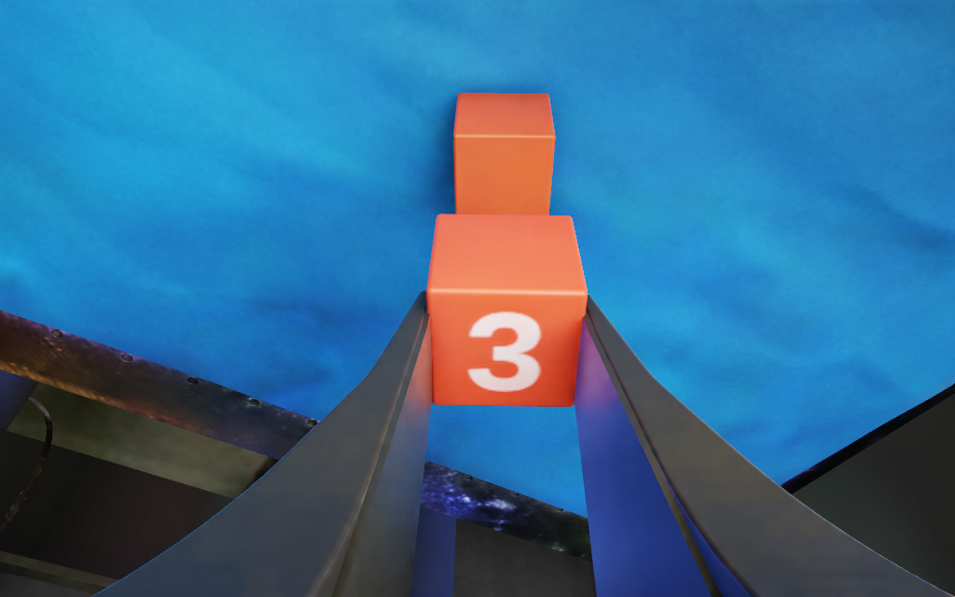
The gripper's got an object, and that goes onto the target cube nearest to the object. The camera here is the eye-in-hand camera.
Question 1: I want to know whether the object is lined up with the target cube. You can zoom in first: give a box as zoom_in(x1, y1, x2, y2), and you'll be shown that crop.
zoom_in(180, 30, 710, 560)
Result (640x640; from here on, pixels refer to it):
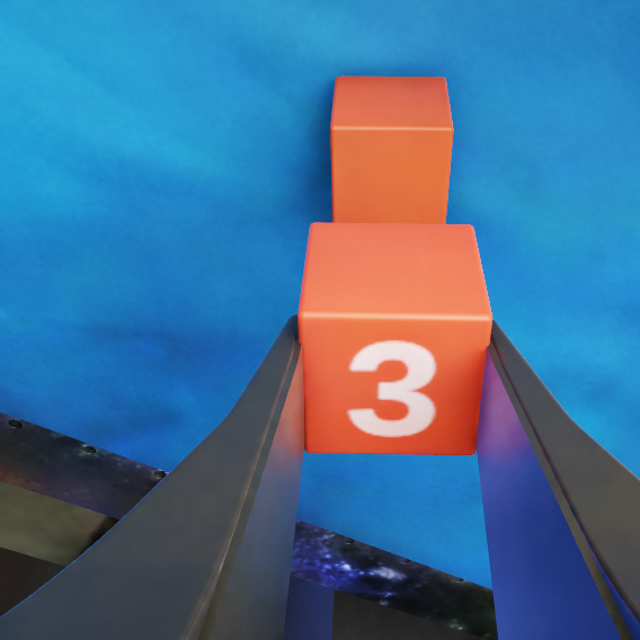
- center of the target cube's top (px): x=390, y=181
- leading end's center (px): x=389, y=290
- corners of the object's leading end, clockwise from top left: x=309, y=220, x=474, y=222, x=461, y=352, x=314, y=350
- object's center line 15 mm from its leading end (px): x=390, y=336
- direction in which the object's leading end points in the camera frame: [0.01, -0.58, 0.81]
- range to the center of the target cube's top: 20.5 cm
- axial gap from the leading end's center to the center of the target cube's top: 55 mm
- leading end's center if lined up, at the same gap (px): x=393, y=326
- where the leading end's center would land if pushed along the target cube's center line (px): x=387, y=148
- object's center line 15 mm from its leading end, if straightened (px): x=390, y=342
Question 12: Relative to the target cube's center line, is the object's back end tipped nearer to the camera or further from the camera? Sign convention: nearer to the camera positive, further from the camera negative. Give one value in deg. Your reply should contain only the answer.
5.3
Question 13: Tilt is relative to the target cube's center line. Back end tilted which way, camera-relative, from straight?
Toward the camera.
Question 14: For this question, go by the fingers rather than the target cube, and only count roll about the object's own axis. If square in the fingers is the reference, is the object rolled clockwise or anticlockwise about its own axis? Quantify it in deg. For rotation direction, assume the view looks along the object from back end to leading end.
0.1° anticlockwise
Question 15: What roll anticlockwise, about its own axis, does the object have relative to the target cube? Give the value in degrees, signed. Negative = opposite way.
-0.2
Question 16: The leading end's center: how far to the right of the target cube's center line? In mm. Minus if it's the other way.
-1
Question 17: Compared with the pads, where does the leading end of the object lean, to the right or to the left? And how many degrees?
0.1° right
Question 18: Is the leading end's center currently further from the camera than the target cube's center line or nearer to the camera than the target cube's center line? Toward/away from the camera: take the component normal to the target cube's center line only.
nearer
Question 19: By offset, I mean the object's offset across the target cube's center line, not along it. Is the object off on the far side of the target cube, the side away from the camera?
No
